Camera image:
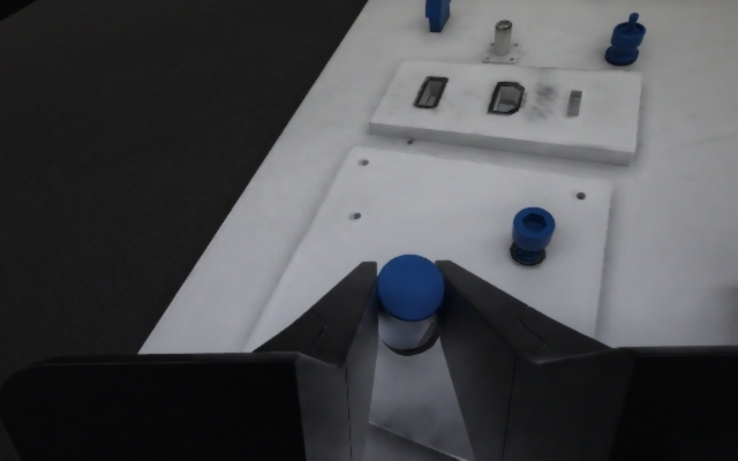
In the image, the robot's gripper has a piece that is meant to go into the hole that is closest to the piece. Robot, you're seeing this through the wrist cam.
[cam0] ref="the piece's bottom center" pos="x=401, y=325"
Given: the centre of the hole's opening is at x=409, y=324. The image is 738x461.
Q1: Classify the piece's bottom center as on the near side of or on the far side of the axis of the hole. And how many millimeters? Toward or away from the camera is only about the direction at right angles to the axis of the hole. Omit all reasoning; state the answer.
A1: Near side, 1 mm
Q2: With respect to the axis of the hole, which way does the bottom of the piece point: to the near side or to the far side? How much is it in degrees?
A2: Far side, 13°
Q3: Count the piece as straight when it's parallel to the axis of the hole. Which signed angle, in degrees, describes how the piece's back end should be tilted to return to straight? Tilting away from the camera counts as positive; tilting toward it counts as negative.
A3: +13°
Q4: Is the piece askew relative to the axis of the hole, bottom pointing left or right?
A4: Left
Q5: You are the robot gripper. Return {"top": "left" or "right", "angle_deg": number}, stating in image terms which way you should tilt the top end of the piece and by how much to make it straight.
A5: {"top": "left", "angle_deg": 7}
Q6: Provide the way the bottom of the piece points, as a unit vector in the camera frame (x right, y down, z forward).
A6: [0.03, 0.39, 0.92]
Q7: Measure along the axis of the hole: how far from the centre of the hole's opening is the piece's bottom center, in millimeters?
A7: 3 mm
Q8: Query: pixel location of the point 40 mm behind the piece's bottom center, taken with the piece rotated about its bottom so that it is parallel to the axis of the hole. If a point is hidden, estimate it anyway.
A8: x=379, y=269
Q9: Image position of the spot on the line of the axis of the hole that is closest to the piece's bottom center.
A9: x=408, y=321
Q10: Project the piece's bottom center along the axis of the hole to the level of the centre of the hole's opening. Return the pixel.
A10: x=402, y=328
